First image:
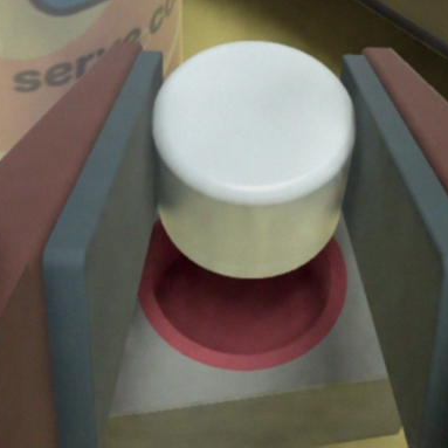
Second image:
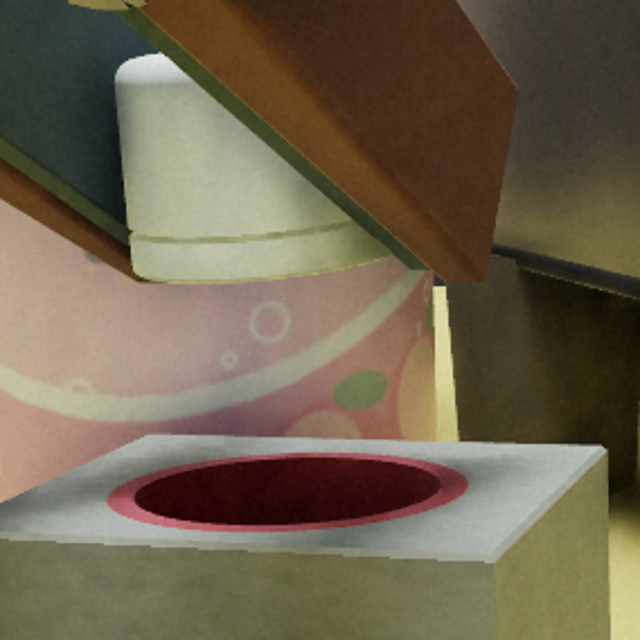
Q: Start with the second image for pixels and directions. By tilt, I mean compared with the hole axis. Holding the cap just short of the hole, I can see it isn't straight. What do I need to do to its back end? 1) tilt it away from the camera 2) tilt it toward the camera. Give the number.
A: 1
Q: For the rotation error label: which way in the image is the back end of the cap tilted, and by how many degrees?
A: Left, 3°
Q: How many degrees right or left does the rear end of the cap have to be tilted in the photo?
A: 3° right.
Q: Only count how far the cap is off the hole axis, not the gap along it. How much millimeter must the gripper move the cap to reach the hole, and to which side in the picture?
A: 0.7 mm to the right
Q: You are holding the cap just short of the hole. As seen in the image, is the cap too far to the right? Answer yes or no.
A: No
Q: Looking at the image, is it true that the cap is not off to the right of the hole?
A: Yes
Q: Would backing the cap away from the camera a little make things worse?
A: No
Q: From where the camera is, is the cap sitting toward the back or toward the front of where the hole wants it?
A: front
